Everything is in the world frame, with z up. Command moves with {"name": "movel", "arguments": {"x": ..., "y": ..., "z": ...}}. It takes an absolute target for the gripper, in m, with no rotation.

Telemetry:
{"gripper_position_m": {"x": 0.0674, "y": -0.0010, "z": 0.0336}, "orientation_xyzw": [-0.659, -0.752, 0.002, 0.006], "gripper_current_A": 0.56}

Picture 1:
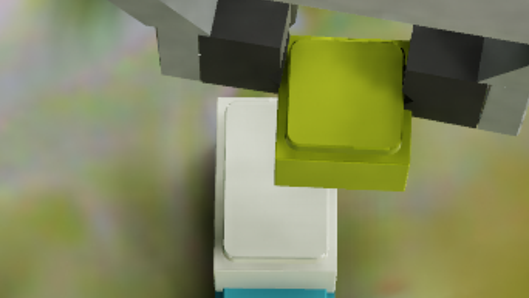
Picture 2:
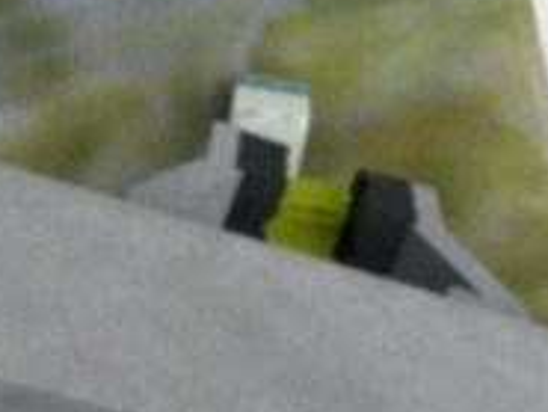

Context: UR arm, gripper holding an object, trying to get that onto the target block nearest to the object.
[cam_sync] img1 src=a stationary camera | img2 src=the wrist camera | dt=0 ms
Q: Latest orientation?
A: [-0.659, -0.752, 0.002, 0.006]
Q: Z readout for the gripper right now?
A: 0.0336
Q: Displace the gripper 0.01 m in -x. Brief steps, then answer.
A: Now at {"x": 0.0674, "y": -0.0010, "z": 0.0336}
Move by {"x": -0.0100, "y": 0.0000, "z": 0.0000}
x: 0.0674 - 0.0100 = 0.0574
y: -0.0010 + 0.0000 = -0.0010
z: 0.0336 + 0.0000 = 0.0336
Answer: {"name": "movel", "arguments": {"x": 0.0574, "y": -0.0010, "z": 0.0336}}
